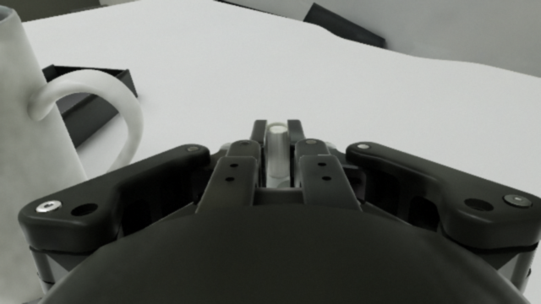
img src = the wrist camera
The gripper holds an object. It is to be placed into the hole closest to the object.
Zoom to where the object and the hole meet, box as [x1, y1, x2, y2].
[220, 120, 340, 240]
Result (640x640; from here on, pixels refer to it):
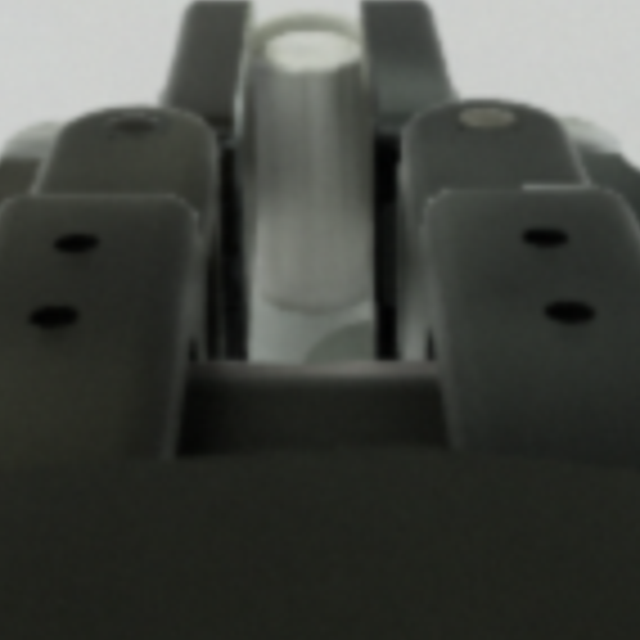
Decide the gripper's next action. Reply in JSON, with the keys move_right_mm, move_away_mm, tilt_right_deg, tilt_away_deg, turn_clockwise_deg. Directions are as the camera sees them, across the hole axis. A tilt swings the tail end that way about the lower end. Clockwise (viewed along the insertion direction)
{"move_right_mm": 7.2, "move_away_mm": -2.5, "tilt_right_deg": 0, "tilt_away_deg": -6, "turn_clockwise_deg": 0}
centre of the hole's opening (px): (385, 376)
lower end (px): (316, 275)
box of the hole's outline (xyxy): [300, 319, 471, 439]
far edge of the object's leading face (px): (317, 238)
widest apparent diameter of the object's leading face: 136 px
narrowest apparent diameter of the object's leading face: 78 px
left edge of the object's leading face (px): (248, 277)
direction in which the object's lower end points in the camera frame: [0.04, 0.85, 0.52]
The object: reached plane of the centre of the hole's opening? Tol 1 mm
no
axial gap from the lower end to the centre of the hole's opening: 12 mm
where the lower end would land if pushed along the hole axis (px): (319, 361)
